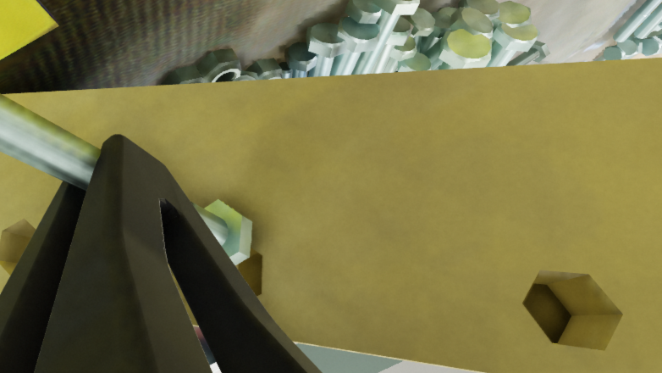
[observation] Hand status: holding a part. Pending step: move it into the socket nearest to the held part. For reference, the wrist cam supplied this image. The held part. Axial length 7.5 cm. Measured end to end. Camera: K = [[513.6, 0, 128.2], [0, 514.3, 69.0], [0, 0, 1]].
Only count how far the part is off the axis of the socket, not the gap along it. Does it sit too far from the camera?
Yes.

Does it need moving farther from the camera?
No.

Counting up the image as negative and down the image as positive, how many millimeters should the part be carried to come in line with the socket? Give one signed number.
+6.1 mm

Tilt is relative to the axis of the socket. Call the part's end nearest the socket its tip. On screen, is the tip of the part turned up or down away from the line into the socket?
down

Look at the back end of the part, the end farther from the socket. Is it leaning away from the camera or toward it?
Away
